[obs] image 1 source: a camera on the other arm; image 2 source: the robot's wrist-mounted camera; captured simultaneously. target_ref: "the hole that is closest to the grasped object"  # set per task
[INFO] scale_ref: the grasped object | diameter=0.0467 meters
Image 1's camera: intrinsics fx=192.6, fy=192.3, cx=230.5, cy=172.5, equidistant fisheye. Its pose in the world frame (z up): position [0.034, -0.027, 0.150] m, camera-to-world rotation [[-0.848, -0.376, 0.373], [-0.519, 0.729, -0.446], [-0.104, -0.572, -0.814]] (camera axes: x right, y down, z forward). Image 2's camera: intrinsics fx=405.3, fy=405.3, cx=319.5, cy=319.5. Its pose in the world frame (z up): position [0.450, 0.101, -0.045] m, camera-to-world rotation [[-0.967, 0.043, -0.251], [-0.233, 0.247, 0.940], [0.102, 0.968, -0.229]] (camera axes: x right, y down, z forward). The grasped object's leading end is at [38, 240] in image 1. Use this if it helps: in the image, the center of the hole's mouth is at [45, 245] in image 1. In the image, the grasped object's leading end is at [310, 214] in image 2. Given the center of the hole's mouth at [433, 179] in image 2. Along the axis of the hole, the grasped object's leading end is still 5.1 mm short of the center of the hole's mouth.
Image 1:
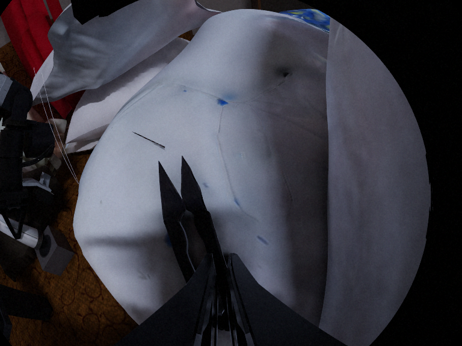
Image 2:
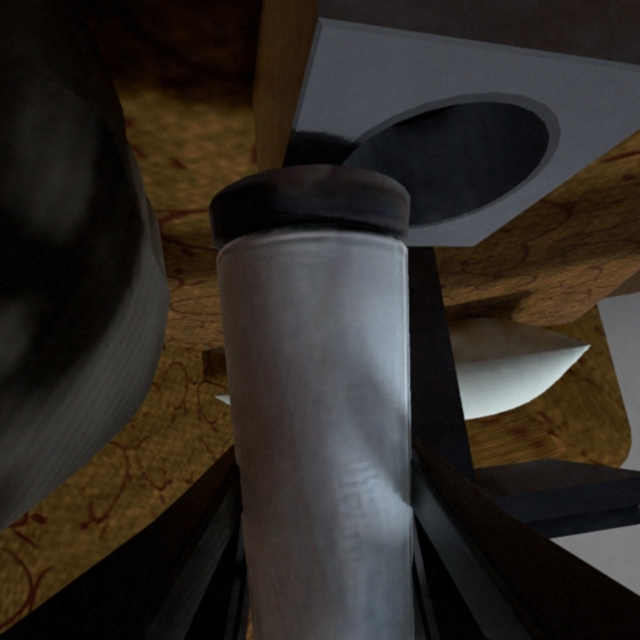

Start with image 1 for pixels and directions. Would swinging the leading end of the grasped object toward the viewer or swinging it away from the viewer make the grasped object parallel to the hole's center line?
Away

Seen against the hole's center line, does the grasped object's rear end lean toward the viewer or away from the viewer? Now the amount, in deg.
Away, 4°

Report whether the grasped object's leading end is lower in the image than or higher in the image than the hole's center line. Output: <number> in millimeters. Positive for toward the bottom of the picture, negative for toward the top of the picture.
-5.8

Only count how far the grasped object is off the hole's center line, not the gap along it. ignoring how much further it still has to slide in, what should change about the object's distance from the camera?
make it closer

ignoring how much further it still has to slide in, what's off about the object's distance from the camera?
it's too far

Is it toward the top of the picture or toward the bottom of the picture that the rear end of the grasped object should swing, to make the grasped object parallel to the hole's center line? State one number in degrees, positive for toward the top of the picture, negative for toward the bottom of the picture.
4

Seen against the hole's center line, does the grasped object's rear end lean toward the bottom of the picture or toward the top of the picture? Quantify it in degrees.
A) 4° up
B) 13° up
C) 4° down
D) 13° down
C

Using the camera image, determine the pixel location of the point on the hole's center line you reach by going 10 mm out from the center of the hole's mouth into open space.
[41, 244]

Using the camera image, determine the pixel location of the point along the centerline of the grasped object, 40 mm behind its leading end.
[24, 233]

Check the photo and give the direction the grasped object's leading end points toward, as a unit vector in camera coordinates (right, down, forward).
[0.17, 0.51, 0.85]

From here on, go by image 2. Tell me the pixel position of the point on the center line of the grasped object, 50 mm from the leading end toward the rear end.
[323, 430]

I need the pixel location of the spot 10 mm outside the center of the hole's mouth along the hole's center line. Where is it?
[441, 217]

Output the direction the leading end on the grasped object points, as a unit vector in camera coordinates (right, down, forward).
[-0.06, -0.99, 0.14]

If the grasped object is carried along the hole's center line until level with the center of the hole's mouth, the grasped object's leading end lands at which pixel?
[308, 195]

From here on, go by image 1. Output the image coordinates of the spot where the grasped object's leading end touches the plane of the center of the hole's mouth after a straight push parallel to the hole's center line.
[40, 240]
